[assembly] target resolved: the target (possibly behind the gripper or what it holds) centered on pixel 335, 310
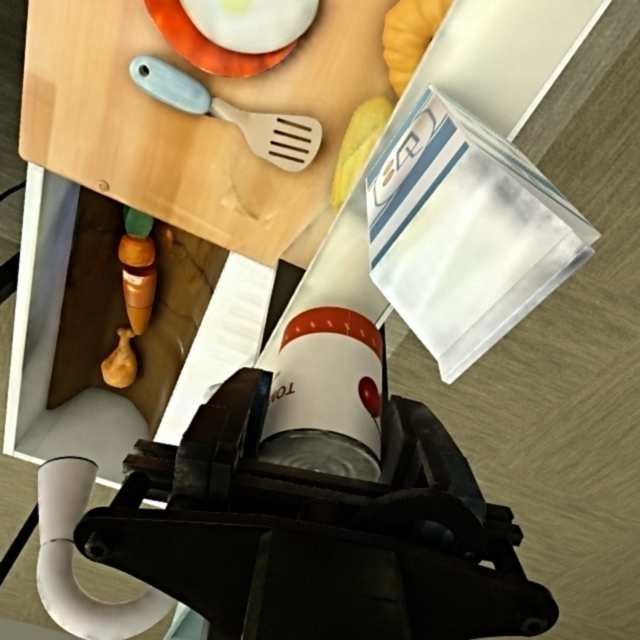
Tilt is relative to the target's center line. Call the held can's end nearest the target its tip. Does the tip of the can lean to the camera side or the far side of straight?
It leans to the camera side, by 7°.
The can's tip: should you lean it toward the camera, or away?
away
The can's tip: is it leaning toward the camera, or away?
toward
